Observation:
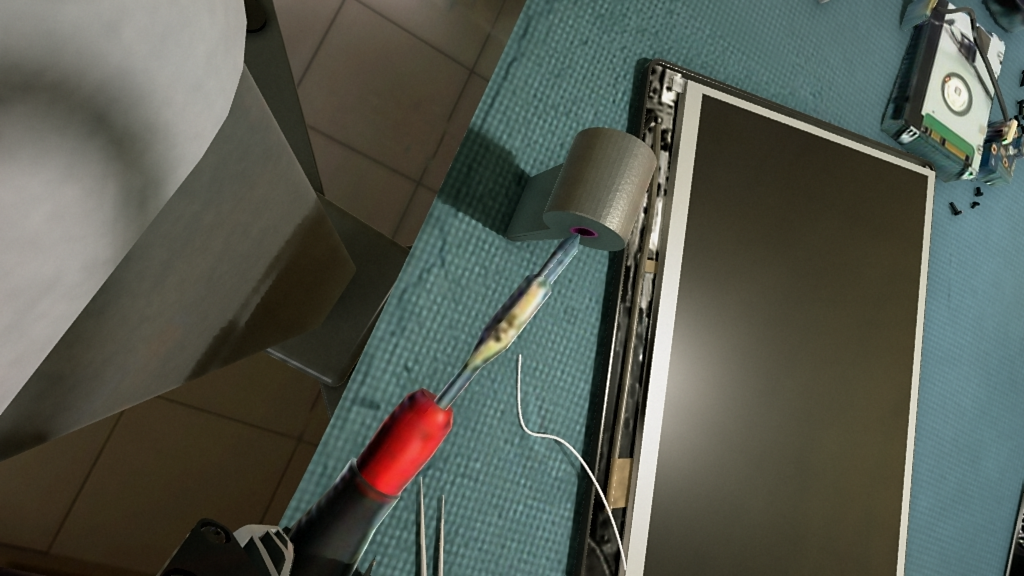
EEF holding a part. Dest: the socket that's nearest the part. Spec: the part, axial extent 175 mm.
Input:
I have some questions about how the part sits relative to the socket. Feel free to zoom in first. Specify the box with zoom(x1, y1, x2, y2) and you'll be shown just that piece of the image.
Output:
zoom(510, 190, 620, 300)
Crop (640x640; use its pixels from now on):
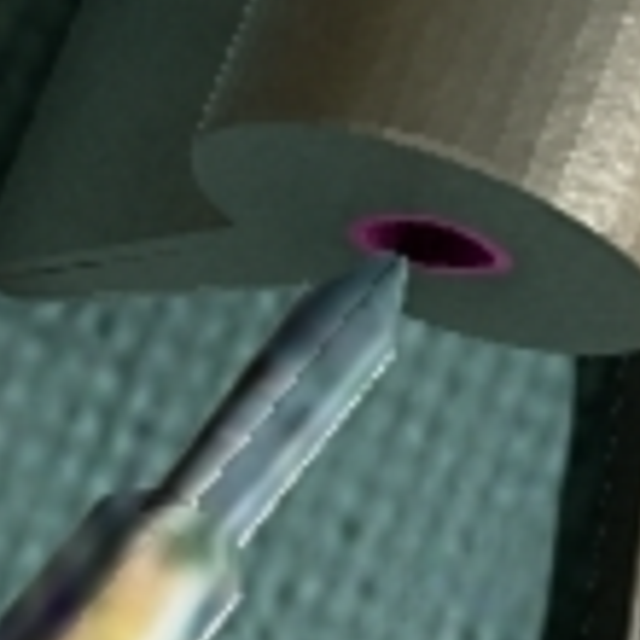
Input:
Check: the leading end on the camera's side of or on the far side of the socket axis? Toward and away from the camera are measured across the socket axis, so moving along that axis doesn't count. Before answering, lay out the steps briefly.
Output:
Leading end at [396, 254], socket at [425, 245]
Gap along the axis ≈ 2.4 mm
Pushed straight in, it lands at [410, 218]
Its miss has a component of 20.4 px towards the camera
Scale that way ≈ 5.52 px/mm
Offset = 20.4 / 5.52 = 3.7 mm
Answer: Camera's side
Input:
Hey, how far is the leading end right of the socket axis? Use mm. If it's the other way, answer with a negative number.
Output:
-1.4
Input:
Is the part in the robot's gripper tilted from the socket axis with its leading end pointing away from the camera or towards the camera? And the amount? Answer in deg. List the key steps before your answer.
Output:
If it were straight, the part would be seen about 72° from end-on
It's seen about 75° from end-on
Its tail end leans 75 - 72 = 3° away from the camera, so its leading end points towards the camera
Answer: 3 degrees towards
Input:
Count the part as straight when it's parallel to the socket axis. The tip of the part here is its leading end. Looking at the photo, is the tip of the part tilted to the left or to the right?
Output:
To the right.
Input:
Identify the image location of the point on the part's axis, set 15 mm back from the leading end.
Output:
[245, 459]
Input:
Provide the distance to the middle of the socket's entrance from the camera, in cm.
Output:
15.5 cm
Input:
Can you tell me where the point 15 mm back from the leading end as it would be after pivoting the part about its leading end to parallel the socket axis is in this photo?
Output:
[304, 488]
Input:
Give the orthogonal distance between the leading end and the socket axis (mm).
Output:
4.0
